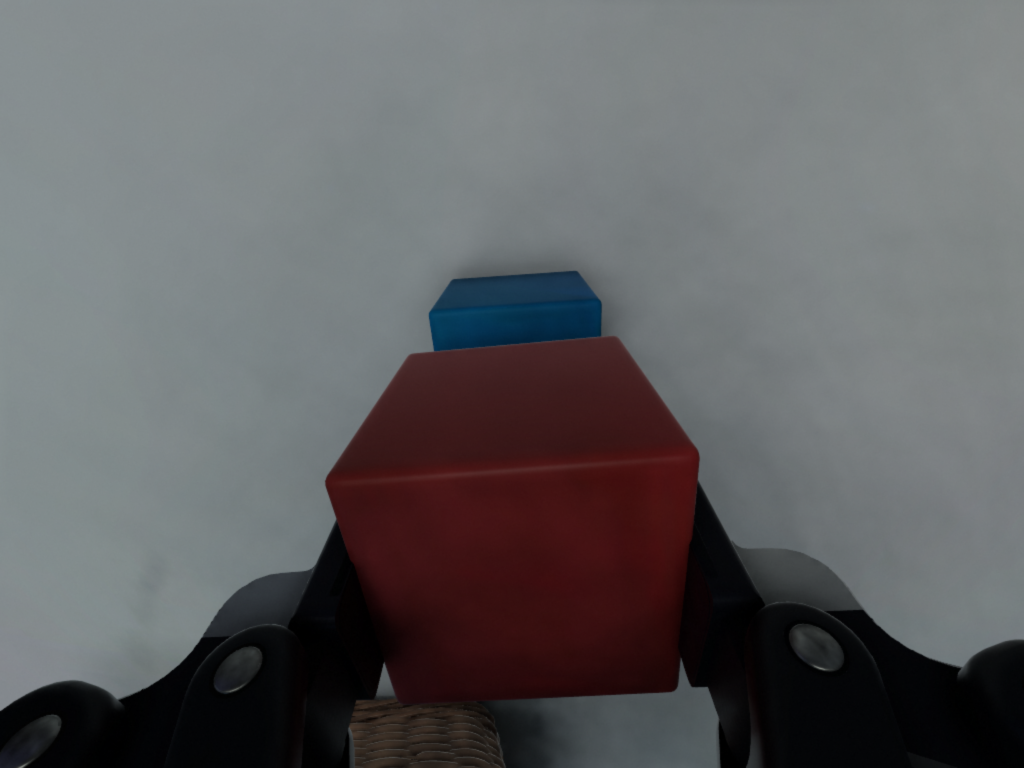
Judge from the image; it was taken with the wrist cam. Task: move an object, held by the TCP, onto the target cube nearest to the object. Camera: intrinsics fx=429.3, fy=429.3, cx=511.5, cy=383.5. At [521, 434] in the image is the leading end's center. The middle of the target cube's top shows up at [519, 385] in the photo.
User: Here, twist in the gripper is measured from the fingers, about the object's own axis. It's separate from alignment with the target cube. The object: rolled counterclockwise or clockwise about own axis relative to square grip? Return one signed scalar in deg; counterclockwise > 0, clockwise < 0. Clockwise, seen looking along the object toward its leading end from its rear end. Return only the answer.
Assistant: 1

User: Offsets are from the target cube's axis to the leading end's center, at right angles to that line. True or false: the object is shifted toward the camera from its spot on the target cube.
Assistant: False

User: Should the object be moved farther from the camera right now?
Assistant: No

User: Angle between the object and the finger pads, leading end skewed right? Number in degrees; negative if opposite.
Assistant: 0

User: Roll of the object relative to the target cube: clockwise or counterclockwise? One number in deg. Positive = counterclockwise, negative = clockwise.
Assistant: 2

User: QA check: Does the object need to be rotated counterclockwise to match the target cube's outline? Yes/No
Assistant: No

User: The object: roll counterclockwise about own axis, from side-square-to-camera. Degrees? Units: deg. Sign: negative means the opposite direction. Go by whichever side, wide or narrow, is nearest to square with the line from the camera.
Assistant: 4
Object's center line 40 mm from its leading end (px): [522, 555]
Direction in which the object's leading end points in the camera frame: [0.01, -0.41, 0.91]
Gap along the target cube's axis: 24.9 mm
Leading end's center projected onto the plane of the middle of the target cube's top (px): [519, 392]
